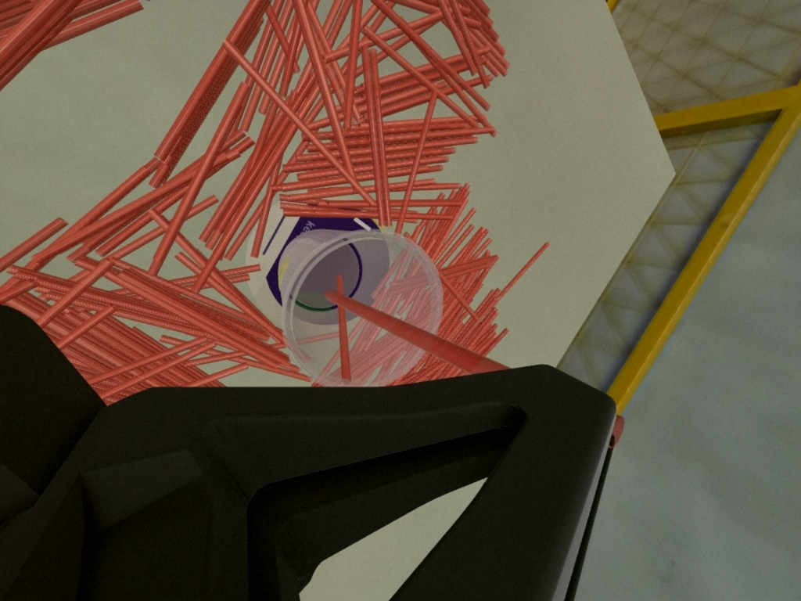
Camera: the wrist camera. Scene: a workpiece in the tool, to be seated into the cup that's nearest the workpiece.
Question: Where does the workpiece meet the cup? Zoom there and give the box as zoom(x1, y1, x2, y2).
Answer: zoom(70, 50, 550, 530)
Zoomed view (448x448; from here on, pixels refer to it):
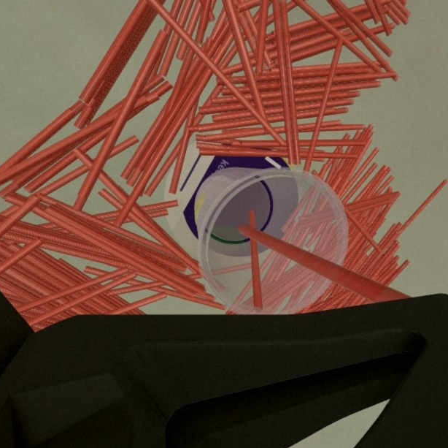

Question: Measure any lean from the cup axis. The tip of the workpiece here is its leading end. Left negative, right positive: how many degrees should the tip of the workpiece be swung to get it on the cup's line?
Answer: 8.9°

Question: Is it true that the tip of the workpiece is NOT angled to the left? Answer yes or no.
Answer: no

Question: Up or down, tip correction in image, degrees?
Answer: Up 3.1°

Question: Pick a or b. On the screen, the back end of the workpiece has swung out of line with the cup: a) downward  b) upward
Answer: b

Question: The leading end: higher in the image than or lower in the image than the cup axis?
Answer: Higher

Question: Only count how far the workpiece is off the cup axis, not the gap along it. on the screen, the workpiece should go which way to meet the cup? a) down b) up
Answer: a

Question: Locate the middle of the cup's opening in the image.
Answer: [282, 248]

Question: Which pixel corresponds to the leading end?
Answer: [242, 228]

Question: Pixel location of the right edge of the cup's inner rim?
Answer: [343, 238]

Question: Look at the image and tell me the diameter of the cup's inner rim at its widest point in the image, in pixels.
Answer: 144 px

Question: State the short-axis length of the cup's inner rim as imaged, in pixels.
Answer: 127 px

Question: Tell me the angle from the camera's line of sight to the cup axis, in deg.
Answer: 28.5°

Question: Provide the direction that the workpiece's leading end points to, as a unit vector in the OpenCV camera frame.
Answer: [-0.57, -0.20, 0.80]

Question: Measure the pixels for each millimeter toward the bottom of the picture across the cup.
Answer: 1.6

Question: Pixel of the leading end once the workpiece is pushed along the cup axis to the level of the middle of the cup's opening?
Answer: [241, 227]

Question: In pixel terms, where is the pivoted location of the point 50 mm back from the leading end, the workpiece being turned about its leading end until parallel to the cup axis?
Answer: [273, 262]
